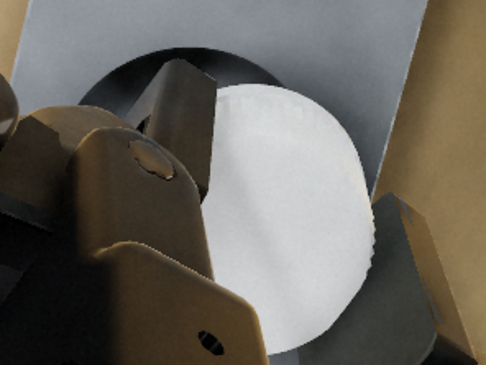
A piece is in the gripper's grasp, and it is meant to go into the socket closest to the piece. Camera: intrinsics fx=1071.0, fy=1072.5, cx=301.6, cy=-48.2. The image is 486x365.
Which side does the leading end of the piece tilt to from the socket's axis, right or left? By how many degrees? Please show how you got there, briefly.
Leading end at [251, 193]
10 mm back along its center line: [252, 224]
If it were straight, that would be at [256, 221]
The difference has a component of 4.2 px left
At about 7.8 px/mm, that's 4.2 / 7.8 = 0.5 mm
Its back end leans asin(0.5 / 10) = 3° that way, so its leading end points right
So: right, 3 deg
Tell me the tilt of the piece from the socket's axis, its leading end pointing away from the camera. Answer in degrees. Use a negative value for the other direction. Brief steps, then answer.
Leading end at [251, 193]
10 mm back along its center line: [252, 224]
If it were straight, that would be at [256, 221]
The difference has a component of 2.6 px away from the camera
At about 7.42 px/mm, that's 2.6 / 7.42 = 0.4 mm
Its back end leans asin(0.4 / 10) = 2° that way, so its leading end points towards the camera
So: -2
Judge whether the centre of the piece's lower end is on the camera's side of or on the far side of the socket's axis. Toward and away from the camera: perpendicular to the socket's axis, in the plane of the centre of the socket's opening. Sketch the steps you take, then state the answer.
Leading end at [251, 193], socket at [188, 176]
Gap along the axis ≈ 1.8 mm
Pushed straight in, it lands at [250, 188]
Its miss has a component of 19.8 px away from the camera
Scale that way ≈ 6.91 px/mm
Offset = 19.8 / 6.91 = 2.9 mm
So: far side
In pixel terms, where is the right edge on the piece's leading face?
[363, 180]
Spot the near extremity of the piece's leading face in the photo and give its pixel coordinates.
[239, 84]
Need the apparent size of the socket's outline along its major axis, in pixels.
266 px
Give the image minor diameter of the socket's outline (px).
251 px
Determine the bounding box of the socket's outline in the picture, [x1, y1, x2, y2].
[54, 47, 319, 300]
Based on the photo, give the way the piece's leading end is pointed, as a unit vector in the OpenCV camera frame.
[-0.06, -0.18, 0.98]
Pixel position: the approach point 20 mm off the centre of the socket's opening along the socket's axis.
[190, 233]
